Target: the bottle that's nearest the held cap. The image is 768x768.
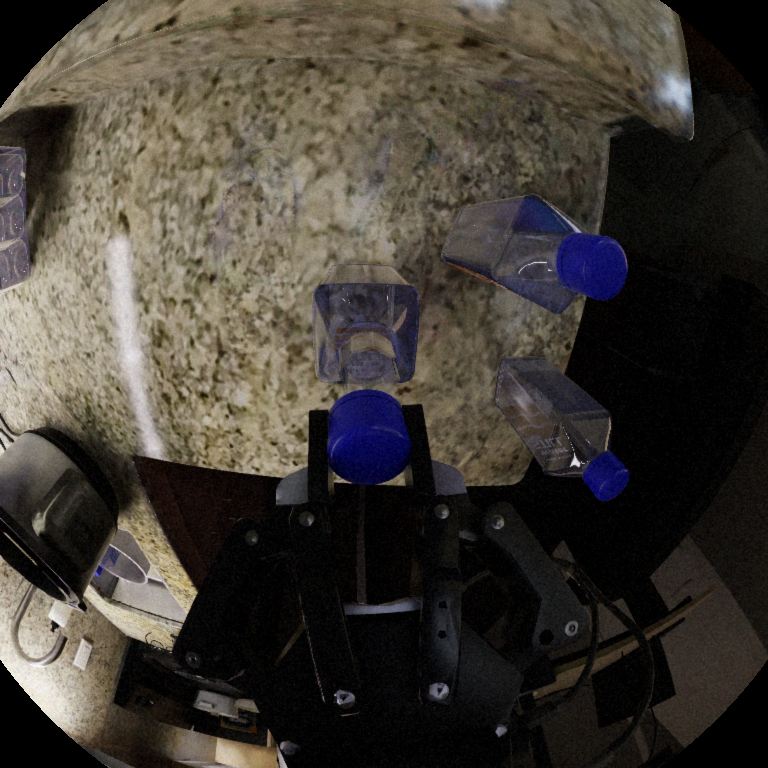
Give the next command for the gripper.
Tilt the held cap's tail end 5.9° nearer to the camera, pivoting on its leading end. Shift the held cap 2.7 mm to the right and 15.9 mm nearer to the camera. Then slide it straight on.
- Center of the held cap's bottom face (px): (366, 421)
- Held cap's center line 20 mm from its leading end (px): (369, 456)
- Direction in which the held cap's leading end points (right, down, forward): [-0.10, -0.53, 0.84]
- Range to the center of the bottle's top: 13.5 cm
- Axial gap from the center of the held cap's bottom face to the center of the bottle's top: 10.4 mm
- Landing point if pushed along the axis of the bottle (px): (365, 408)
